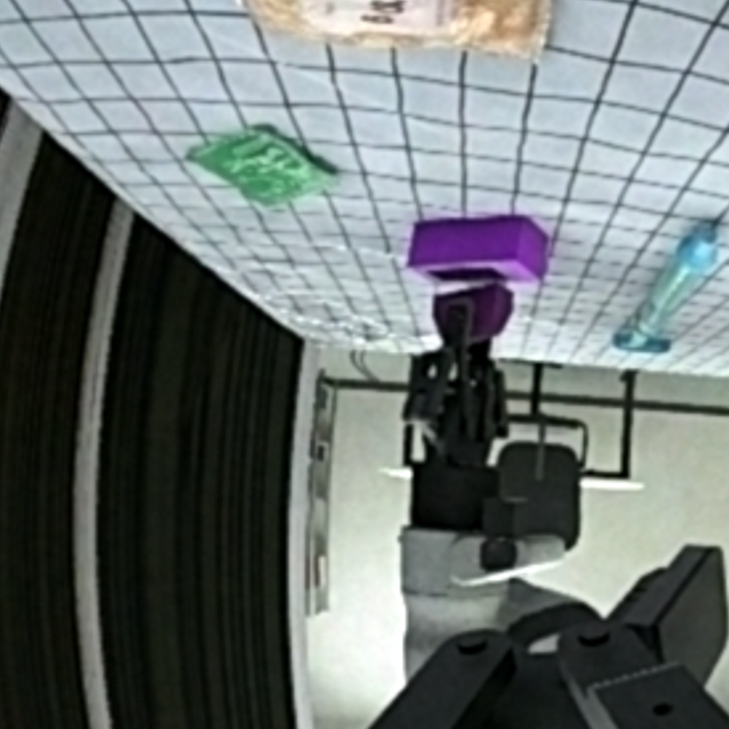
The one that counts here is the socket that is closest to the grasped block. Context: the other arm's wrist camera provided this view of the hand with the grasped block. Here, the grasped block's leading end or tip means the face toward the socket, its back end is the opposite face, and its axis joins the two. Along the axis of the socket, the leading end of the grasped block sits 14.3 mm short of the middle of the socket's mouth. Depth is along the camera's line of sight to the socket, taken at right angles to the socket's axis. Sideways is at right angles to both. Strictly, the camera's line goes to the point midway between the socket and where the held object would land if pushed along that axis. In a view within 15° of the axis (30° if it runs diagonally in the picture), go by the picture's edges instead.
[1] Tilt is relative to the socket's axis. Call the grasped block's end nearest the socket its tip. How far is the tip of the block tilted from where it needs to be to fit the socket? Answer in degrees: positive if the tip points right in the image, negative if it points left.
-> -6°
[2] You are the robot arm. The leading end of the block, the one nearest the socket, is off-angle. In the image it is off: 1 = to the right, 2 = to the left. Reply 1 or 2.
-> 2
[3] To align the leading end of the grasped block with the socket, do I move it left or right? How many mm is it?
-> Can't tell exactly from this view: somewhere between 14.0 mm left and 4.0 mm left. I'd look again from closer, or from another side.
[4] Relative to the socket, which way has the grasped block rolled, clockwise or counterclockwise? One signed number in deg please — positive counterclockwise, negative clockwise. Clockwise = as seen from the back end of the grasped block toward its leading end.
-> +1
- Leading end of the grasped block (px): [473, 293]
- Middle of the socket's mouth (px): [466, 274]
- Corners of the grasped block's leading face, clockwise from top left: [431, 294], [497, 281], [514, 292], [450, 304]
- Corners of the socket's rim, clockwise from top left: [423, 270], [491, 266], [509, 278], [443, 281]
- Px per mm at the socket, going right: 1.2
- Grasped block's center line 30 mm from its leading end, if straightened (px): [468, 330]
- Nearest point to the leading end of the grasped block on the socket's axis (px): [463, 291]
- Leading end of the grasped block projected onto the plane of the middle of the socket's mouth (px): [475, 276]
